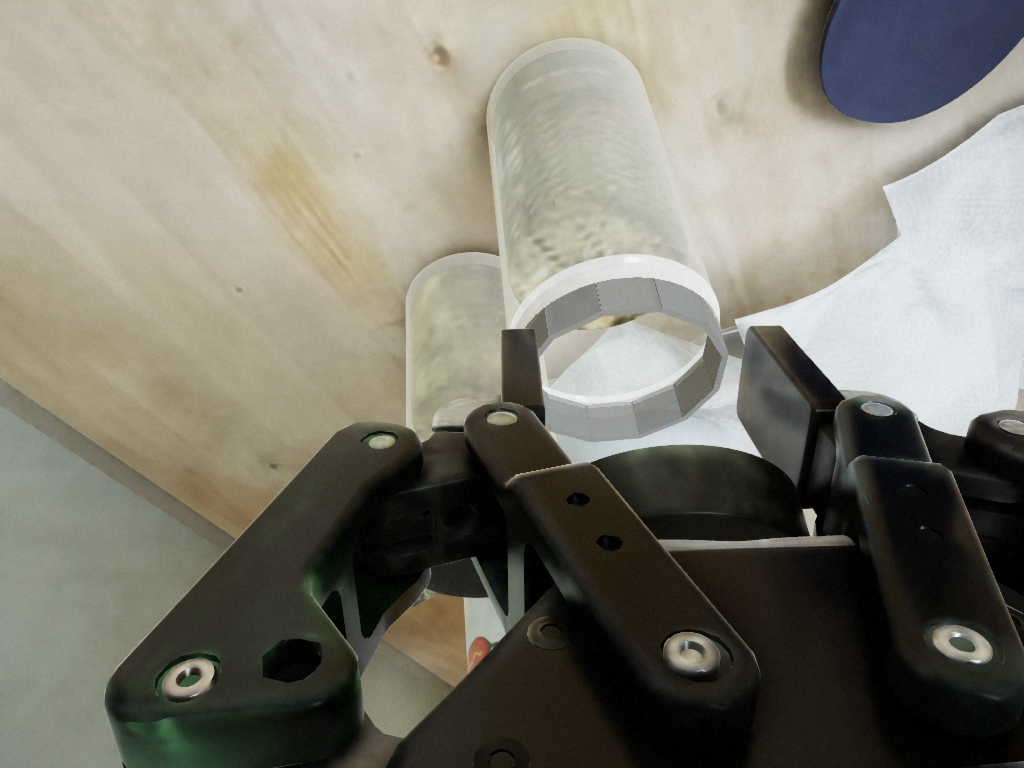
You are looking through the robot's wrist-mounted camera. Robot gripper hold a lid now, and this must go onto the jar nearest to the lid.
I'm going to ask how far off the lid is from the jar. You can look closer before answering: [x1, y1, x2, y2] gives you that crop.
[460, 270, 850, 660]
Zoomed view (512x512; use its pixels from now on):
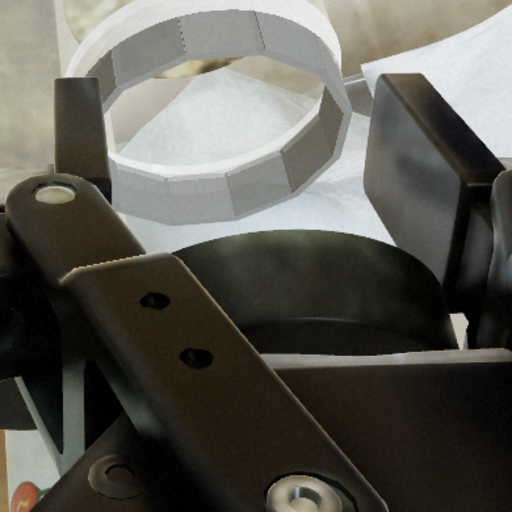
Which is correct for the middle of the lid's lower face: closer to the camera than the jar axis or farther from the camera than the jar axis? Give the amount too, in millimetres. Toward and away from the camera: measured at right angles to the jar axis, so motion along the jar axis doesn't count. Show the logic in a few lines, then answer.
Leading end at (262, 330), jar at (213, 147)
Gap along the axis ≈ 33.0 mm
Pushed straight on, it lands at (220, 152)
Its miss has a component of 7.0 px farther from the camera
Scale that way ≈ 3.81 px/mm
Offset = 7.0 / 3.81 = 1.8 mm
Answer: Farther, 1.8 mm
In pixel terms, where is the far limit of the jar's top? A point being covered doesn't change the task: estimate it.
(231, 222)
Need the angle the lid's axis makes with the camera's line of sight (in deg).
61°
